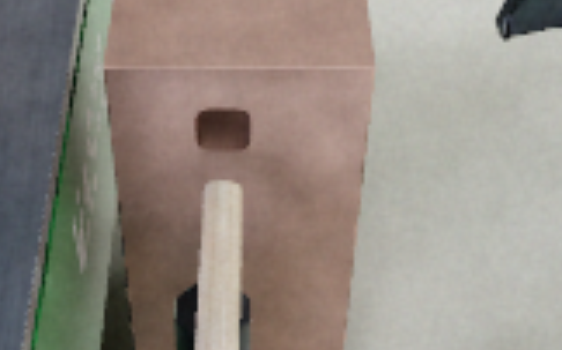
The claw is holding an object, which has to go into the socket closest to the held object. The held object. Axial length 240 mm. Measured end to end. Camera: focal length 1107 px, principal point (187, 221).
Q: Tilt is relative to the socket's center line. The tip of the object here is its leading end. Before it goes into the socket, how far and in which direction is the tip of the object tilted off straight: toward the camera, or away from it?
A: 6° away from the camera

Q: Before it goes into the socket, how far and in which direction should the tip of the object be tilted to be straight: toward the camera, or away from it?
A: 6° toward the camera

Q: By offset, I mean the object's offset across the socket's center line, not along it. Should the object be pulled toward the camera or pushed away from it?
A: pushed

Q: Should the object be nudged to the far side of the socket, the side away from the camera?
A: Yes
